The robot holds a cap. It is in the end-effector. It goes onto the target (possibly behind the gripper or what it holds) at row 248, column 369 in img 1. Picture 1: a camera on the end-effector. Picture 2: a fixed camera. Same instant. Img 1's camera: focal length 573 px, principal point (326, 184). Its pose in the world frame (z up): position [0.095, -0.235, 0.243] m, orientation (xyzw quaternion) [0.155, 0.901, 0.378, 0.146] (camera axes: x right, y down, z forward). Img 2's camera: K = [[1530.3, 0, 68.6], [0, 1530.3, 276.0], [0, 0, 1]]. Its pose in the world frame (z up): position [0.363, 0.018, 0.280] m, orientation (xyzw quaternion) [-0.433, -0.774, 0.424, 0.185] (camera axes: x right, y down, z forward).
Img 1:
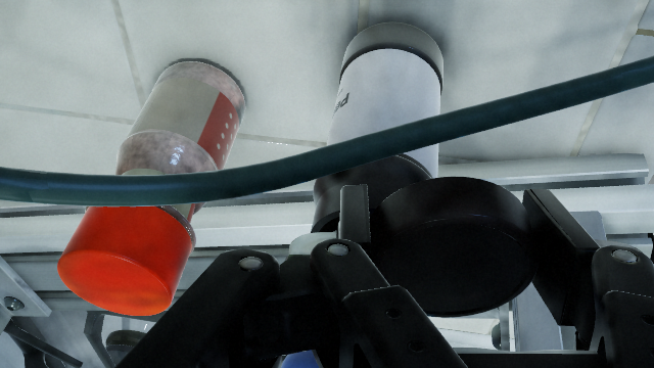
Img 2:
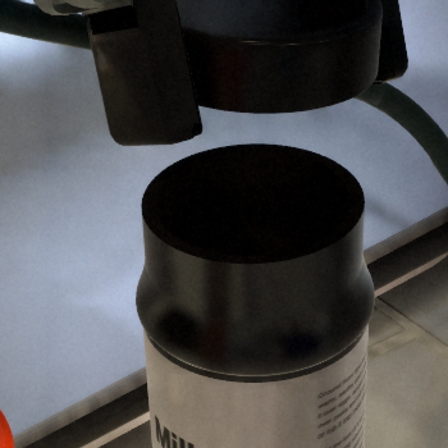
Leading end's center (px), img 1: (446, 233)
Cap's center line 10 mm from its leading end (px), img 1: (449, 261)
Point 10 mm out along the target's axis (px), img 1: (366, 273)
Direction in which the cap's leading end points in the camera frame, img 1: [0.05, -0.70, 0.71]
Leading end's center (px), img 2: (259, 67)
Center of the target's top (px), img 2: (252, 199)
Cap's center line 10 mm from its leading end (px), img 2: (261, 18)
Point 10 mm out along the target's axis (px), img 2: (251, 151)
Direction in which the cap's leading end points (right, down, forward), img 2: [0.02, 0.87, 0.50]
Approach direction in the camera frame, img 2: [0.08, 0.82, 0.57]
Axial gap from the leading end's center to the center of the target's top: 10 mm
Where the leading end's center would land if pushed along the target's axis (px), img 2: (260, 111)
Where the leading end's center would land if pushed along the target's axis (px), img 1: (446, 207)
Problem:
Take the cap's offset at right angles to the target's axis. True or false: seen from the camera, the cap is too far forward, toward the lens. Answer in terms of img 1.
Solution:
True
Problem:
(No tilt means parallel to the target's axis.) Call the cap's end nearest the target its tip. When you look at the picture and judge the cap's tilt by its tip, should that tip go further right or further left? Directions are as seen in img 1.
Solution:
The tip should go further right.
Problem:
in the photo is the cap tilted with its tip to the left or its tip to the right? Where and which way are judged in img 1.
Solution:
left
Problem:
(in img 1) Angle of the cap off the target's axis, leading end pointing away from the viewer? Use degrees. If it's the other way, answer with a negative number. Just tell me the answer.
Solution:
2
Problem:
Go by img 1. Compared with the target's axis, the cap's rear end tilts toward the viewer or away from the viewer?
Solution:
Toward
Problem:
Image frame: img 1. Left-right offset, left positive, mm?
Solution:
-23 mm
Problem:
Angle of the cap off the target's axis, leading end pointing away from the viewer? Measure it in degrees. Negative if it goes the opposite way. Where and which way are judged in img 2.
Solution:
-6
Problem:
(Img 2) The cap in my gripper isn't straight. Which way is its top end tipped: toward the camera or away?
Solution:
Away from the camera.
